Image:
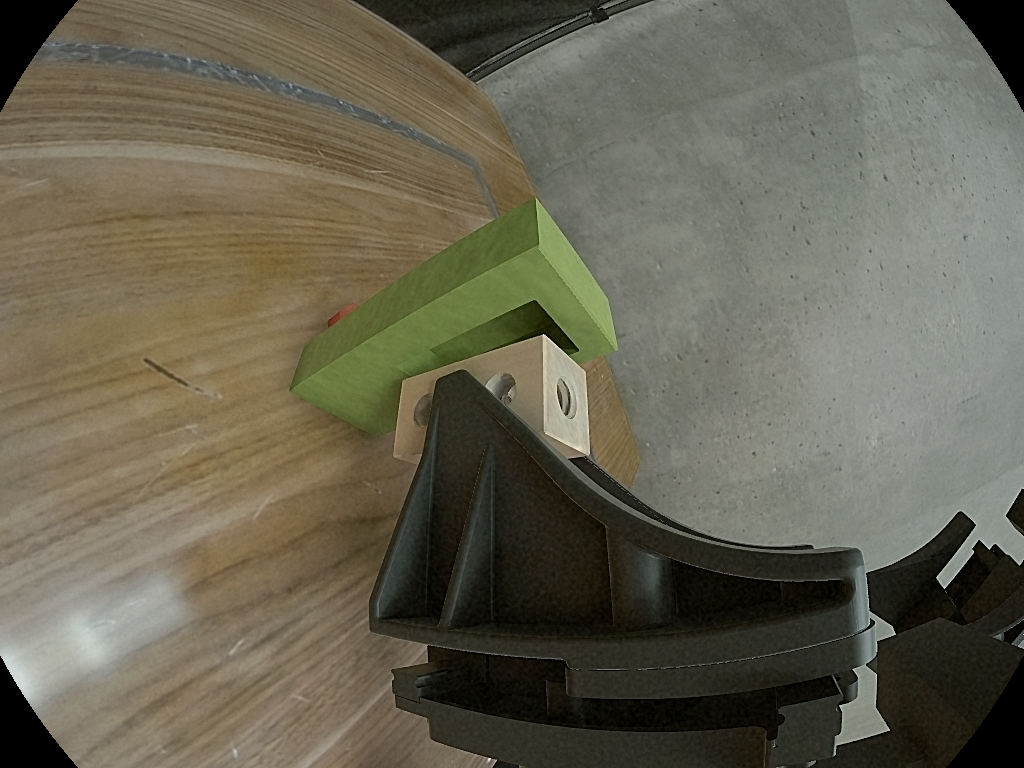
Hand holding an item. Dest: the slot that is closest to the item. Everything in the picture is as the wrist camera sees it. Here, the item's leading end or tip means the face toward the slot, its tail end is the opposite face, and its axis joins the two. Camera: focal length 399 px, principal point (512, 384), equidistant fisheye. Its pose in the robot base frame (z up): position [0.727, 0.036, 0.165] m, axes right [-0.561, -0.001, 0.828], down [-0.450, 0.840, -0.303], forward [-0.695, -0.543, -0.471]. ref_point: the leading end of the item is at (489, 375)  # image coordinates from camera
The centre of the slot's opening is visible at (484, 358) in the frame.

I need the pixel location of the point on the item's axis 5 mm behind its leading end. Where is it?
(489, 388)

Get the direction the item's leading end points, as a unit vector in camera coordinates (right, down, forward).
[0.02, -0.91, 0.41]

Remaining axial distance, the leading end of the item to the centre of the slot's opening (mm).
7.3 mm

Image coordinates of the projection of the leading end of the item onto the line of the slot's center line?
(483, 375)

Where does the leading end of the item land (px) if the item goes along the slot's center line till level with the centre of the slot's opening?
(490, 358)

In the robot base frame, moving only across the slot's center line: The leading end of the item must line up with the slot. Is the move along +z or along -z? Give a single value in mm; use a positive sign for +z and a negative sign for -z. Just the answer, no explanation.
-2.0

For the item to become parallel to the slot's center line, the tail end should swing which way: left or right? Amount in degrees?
0°

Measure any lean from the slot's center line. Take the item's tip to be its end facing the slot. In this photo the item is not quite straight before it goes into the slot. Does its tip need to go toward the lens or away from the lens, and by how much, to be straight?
Away from the lens, 9°

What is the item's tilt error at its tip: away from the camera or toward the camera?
The tip is off by 9° toward the camera.

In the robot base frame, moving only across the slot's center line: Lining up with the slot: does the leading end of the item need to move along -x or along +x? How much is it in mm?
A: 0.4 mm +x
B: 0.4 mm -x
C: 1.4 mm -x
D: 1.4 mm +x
D

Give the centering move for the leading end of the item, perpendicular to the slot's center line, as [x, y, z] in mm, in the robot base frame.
[1.4, 0.0, -2.0]

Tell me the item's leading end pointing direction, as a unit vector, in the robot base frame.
[0.11, -0.99, 0.10]

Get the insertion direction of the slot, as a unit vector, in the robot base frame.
[0.00, -1.00, 0.00]
